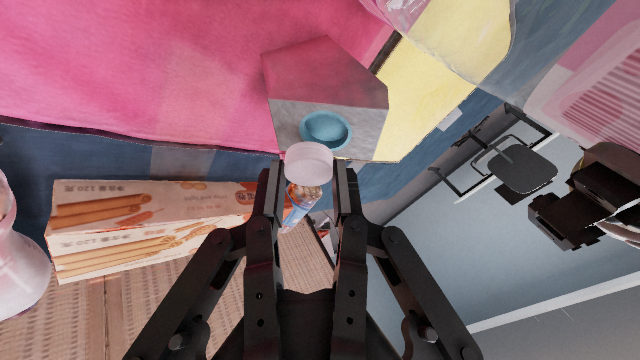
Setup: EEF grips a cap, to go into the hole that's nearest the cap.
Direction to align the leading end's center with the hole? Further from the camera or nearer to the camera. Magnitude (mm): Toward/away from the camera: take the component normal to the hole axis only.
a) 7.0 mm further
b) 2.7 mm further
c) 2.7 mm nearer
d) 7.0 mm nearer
c
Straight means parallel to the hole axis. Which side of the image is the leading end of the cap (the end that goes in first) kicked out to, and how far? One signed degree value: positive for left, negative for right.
8°
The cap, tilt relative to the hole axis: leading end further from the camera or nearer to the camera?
Nearer
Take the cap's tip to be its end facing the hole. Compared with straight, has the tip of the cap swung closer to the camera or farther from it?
closer
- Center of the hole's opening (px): (325, 133)
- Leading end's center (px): (309, 156)
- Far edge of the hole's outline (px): (321, 148)
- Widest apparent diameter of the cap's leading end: 48 px
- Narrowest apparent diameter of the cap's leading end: 28 px
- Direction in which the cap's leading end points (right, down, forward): [0.01, -0.87, 0.50]
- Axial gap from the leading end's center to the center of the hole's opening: 23.3 mm
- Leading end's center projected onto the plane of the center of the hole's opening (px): (314, 133)
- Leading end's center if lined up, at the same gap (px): (320, 156)
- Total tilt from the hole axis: 9°
